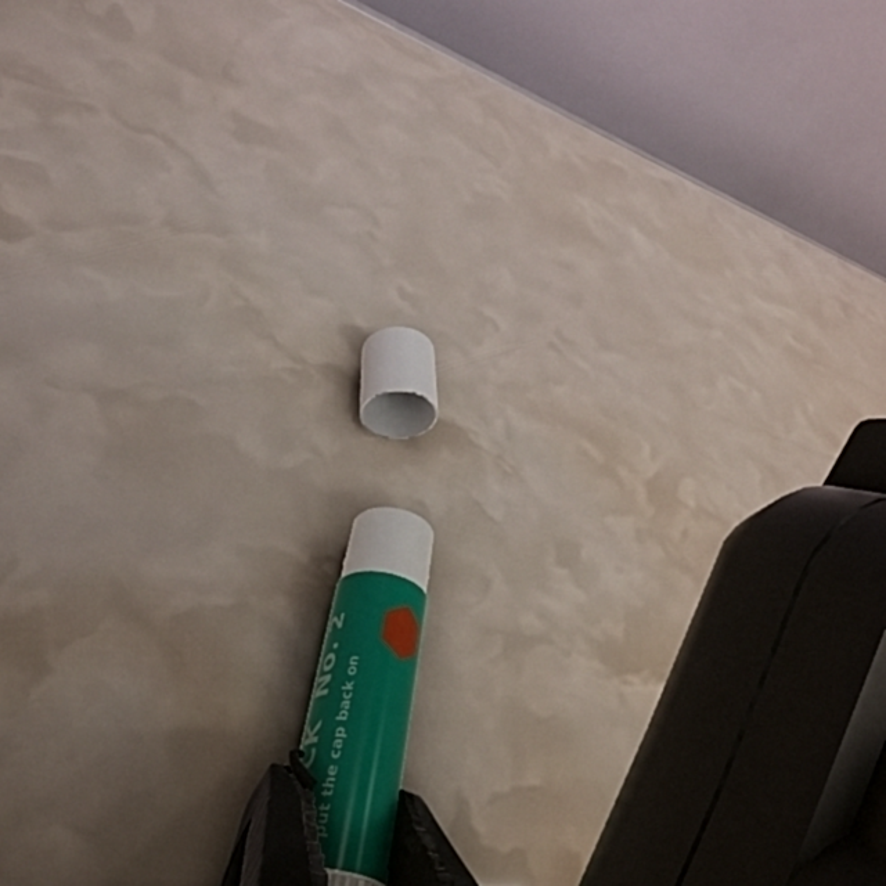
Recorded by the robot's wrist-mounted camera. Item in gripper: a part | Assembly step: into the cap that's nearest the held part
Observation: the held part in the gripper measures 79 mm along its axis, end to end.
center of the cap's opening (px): (399, 415)
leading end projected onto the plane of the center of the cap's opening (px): (392, 409)
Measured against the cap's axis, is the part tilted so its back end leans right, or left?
left
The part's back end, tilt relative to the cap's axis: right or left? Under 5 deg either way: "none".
left
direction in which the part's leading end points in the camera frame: [0.11, -0.77, 0.63]
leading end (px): (393, 529)
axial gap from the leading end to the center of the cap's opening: 34.4 mm
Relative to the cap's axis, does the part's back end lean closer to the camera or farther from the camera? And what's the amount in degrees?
2 deg closer
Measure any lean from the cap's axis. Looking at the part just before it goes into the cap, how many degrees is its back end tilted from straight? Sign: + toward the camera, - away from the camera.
+2°
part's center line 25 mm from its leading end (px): (374, 634)
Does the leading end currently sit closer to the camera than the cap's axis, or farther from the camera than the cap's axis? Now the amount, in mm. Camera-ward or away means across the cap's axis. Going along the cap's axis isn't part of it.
2.5 mm closer
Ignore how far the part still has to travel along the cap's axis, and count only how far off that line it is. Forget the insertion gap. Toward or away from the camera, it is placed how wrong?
Too much toward the camera
